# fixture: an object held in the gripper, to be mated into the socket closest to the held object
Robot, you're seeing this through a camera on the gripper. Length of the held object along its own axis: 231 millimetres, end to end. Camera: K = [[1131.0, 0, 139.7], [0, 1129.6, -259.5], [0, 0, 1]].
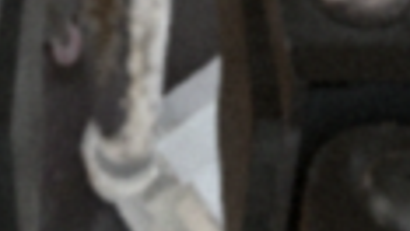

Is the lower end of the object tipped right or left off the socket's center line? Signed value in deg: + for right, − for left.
0

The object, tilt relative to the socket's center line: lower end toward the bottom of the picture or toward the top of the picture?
down

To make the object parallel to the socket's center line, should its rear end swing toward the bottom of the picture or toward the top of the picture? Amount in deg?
3° down

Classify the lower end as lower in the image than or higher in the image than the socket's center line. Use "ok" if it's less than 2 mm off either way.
higher

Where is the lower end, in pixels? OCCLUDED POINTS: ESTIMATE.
(125, 132)

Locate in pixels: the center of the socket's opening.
(122, 144)

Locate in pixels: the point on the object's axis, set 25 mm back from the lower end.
(125, 111)

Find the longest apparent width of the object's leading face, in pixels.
65

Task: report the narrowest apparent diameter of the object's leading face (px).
62

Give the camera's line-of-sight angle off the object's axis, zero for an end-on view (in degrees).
10

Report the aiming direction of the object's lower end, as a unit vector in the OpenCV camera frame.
[-0.01, 0.49, 0.87]

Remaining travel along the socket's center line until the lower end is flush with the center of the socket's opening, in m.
Can't tell exactly when looking along the axis: probably 0.000 to 0.026 m. A look from the side would settle it.

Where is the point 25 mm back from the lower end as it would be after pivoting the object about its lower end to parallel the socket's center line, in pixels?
(126, 117)

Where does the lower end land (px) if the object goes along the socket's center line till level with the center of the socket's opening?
(125, 133)
